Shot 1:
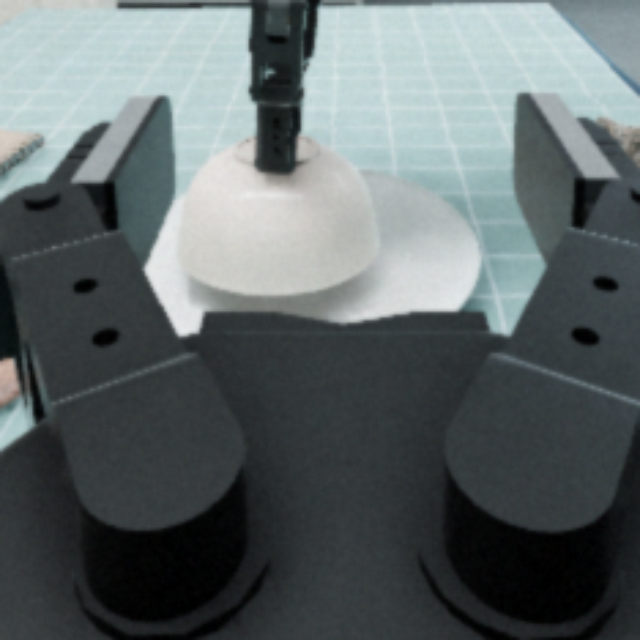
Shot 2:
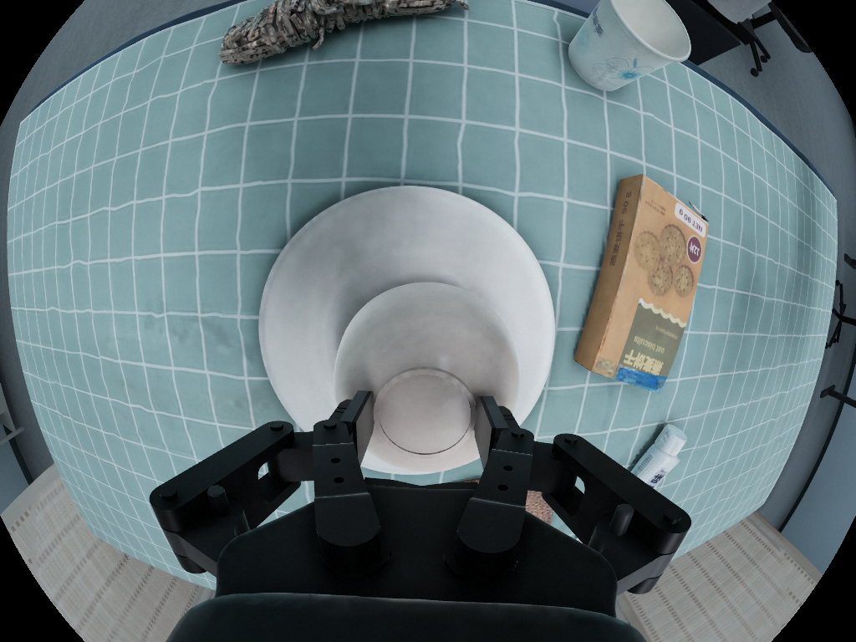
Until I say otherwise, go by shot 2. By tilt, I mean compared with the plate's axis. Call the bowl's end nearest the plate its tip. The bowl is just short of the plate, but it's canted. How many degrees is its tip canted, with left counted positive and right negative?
-5°
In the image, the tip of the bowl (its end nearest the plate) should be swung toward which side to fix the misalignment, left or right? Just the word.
left
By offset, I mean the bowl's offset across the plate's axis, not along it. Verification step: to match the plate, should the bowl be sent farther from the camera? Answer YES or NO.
NO
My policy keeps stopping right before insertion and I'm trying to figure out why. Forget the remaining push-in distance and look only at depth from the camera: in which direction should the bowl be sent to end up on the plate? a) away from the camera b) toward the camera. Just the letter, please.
b
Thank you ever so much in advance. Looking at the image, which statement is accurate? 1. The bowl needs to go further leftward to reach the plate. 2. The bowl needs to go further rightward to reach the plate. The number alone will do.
1
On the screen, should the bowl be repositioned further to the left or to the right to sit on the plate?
It should be repositioned further to the left.
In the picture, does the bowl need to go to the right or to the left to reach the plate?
It needs to go to the left.
